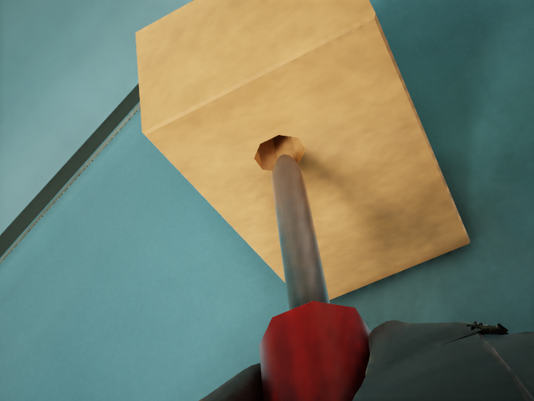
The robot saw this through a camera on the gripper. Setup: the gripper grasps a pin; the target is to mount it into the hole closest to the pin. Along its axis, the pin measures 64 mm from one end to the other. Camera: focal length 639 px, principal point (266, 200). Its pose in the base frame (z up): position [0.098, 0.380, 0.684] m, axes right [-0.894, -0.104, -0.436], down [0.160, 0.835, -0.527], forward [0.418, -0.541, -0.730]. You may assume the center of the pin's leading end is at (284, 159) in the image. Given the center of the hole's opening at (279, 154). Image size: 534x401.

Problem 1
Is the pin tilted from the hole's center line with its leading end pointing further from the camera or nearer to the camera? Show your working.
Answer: Leading end at (284, 159)
30 mm back along its center line: (306, 289)
If it were straight, that would be at (324, 311)
The difference has a component of 21.4 px nearer to the camera
At about 3.73 px/mm, that's 21.4 / 3.73 = 5.7 mm
Its back end leans asin(5.7 / 30) = 11° that way, so its leading end points further from the camera
=> further
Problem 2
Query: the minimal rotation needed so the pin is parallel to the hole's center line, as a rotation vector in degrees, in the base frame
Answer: [-11, -3, 0]
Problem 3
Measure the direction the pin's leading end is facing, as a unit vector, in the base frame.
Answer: [0.29, -0.94, -0.20]
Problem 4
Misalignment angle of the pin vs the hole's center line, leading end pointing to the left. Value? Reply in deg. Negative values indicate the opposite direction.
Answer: -3
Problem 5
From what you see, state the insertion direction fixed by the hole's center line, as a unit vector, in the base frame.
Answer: [0.30, -0.95, 0.00]
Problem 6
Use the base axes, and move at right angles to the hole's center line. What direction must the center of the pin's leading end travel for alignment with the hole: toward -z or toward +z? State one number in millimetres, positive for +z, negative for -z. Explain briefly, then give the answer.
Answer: Move to the right ≈ -0.5 mm, along [-0.92, -0.29, -0.26]
Move further from the camera ≈ -0.1 mm, along [0.24, 0.08, -0.97]
z: -0.5 × -0.26 + -0.1 × -0.97 = 0.2 mm
=> +0.2
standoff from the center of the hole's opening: 1.5 mm
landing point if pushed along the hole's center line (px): (282, 153)
